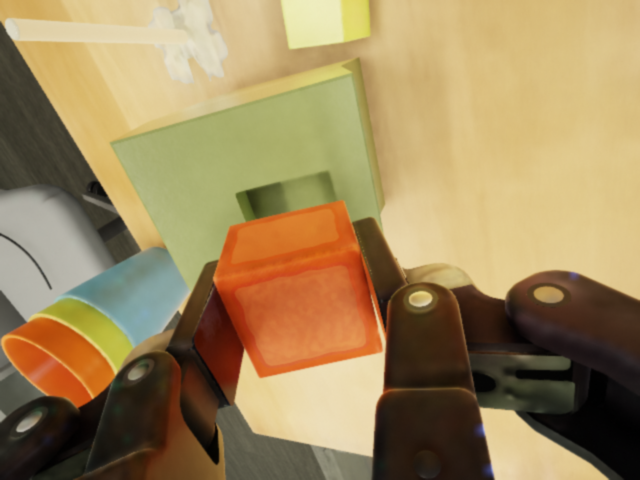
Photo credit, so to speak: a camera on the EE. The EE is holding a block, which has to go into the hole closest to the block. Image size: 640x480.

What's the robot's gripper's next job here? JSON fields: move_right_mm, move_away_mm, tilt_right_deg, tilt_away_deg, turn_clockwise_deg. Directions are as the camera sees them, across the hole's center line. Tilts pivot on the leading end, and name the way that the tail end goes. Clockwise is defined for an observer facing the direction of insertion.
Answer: {"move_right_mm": -2.2, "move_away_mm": 3.1, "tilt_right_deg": -1, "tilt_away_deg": 0, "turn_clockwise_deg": -1}

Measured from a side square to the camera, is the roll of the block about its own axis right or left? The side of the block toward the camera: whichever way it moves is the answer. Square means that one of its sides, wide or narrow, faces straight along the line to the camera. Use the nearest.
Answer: left

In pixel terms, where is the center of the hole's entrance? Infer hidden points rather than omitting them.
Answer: (295, 223)

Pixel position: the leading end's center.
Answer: (301, 261)

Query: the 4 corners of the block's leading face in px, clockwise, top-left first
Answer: (228, 225), (343, 196), (365, 292), (265, 315)

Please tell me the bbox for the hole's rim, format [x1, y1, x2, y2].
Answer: [234, 167, 350, 272]

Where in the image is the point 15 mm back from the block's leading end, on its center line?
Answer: (302, 288)

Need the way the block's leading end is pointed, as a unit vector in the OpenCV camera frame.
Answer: [-0.07, -0.48, 0.87]

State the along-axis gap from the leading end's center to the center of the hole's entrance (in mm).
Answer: 34.2

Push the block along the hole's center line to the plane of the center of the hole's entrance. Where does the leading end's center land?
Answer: (300, 217)

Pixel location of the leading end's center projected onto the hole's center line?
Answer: (295, 268)
